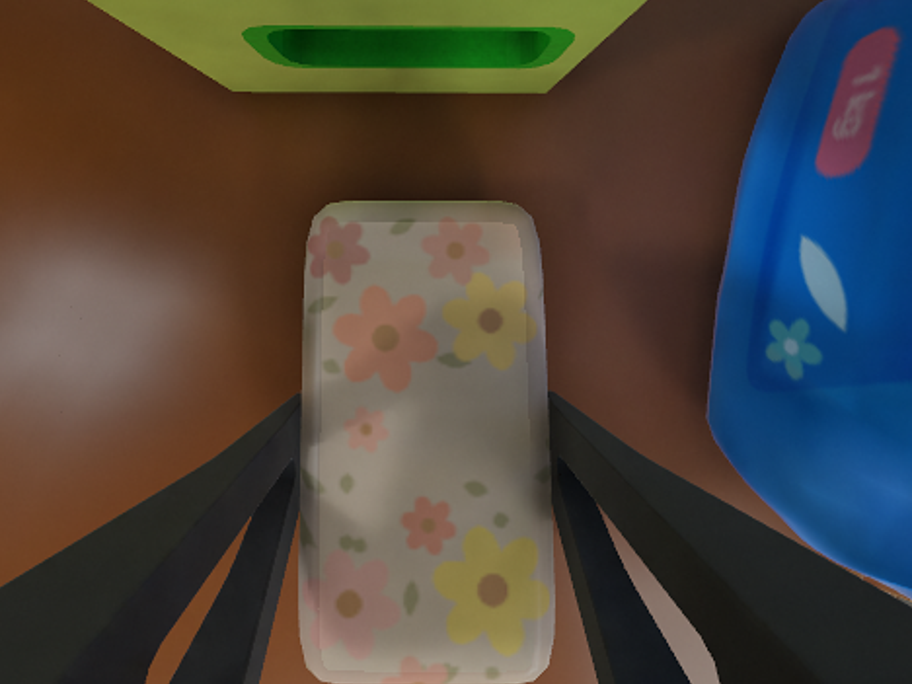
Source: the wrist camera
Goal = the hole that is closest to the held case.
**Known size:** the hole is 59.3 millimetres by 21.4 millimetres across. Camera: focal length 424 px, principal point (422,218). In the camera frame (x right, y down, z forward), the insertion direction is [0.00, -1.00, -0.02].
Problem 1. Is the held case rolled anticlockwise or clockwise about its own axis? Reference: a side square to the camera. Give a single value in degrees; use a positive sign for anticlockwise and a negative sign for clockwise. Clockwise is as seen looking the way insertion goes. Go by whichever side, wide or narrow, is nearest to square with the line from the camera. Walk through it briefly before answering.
Across its leading end, its midline runs from (329,203) to (514,201)
Square to the camera, that would run from (329,203) to (514,201)
So it's rolled about 0°
=> 0
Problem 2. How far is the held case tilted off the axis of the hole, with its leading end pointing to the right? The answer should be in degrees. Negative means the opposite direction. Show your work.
Leading end at (422,202)
50 mm back along its center line: (424,402)
If it were straight, that would be at (421,392)
The difference has a component of 1.8 px to the right
At about 3.91 px/mm, that's 1.8 / 3.91 = 0.5 mm
Its tail end leans asin(0.5 / 50) = 1° that way, so its leading end points to the left
=> -1
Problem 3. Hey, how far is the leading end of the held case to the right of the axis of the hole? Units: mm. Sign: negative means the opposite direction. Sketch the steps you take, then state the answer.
Leading end at (422,202), hole at (410,50)
Gap along the axis ≈ 33.4 mm
Pushed straight in, it lands at (422,73)
Its miss has a component of 12.1 px to the right
Scale that way ≈ 4.17 px/mm
Offset = 12.1 / 4.17 = 2.9 mm
=> 2.9
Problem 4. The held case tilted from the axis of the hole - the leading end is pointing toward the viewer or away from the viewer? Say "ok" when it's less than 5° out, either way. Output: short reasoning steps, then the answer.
Leading end at (422,202)
50 mm back along its center line: (424,402)
If it were straight, that would be at (421,392)
The difference has a component of 11.0 px toward the viewer
At about 1.74 px/mm, that's 11.0 / 1.74 = 6.3 mm
Its tail end leans asin(6.3 / 50) = 7° that way, so its leading end points away from the viewer
=> away
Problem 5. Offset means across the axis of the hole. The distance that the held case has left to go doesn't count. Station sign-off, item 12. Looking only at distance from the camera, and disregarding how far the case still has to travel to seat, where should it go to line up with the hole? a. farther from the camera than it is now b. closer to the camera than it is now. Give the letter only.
b
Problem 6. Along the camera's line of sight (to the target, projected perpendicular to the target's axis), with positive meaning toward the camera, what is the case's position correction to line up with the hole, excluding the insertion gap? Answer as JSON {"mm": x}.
{"mm": 15.9}
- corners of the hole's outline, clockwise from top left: (256,29), (560,30), (531,66), (290,65)
